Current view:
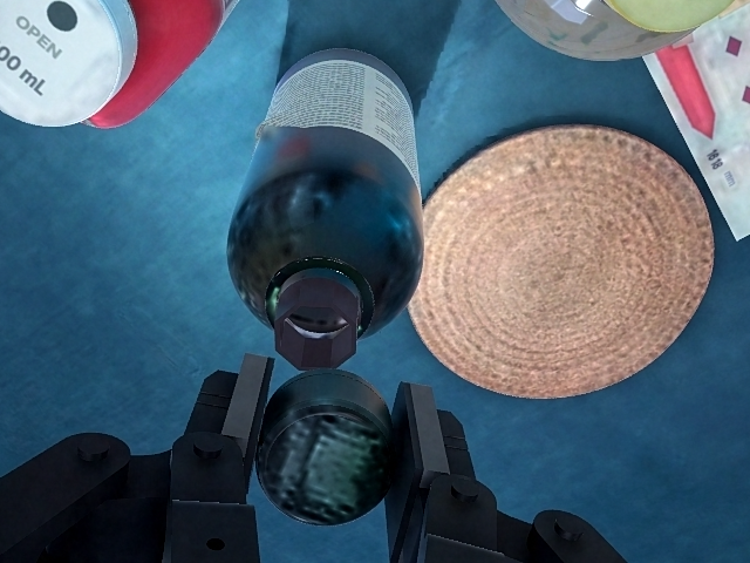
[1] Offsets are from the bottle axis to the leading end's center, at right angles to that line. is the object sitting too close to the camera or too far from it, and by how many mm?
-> too close to the camera, 5.9 mm

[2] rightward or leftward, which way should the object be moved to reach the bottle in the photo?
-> leftward

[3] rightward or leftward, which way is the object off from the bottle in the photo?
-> rightward

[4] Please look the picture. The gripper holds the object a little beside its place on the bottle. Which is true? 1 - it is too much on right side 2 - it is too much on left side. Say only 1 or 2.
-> 1

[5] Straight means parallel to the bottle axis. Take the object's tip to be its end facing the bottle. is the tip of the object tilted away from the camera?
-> yes

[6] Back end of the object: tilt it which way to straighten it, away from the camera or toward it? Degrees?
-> Away from the camera, 13°
